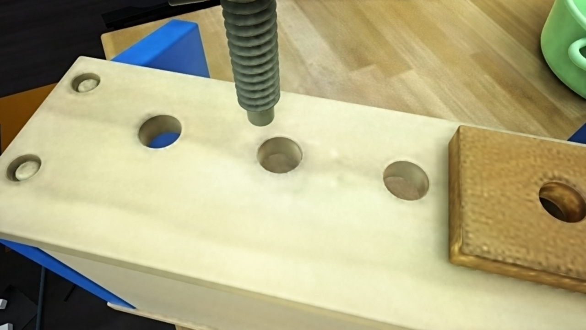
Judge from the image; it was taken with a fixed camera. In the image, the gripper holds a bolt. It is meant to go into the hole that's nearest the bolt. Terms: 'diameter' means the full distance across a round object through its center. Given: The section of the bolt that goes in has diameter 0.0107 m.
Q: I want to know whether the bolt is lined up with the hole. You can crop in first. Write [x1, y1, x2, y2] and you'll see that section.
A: [160, 10, 410, 260]
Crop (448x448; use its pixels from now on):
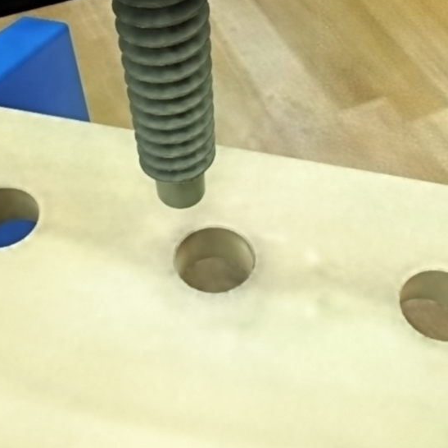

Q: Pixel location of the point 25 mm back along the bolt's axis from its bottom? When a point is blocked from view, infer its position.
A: [166, 52]

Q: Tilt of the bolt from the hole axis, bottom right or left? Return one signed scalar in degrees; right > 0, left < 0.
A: 1

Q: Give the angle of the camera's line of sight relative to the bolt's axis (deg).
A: 42 degrees

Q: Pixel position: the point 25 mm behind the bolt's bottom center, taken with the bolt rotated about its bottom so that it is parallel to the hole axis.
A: [169, 57]

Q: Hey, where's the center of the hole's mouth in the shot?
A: [214, 257]

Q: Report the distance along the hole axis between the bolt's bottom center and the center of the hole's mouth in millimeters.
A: 18.9 mm

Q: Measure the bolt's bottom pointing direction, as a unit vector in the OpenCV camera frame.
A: [0.00, 0.57, 0.82]

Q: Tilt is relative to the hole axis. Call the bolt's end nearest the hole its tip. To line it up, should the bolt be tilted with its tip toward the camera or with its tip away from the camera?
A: Tilt it 2° with its tip away from the camera.

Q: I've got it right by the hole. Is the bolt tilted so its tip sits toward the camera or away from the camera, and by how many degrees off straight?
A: Tip toward the camera, 2°

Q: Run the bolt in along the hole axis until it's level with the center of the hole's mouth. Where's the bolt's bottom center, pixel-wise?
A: [187, 261]

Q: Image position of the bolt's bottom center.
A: [181, 192]

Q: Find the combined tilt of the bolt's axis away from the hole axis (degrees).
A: 2 degrees
